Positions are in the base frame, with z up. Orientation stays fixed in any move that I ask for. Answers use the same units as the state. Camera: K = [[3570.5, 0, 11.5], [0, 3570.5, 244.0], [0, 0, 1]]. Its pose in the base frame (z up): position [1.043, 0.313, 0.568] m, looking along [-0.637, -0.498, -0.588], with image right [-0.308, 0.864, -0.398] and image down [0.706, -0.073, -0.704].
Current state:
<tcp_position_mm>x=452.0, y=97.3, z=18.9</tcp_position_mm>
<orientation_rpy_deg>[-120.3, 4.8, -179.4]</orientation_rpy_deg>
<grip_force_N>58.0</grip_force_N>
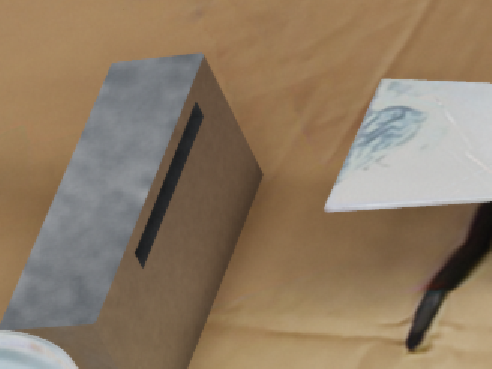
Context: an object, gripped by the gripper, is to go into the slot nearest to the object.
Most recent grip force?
58.0 N
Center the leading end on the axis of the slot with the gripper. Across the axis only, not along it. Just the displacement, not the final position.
x=0.5, y=0.0, z=-6.9
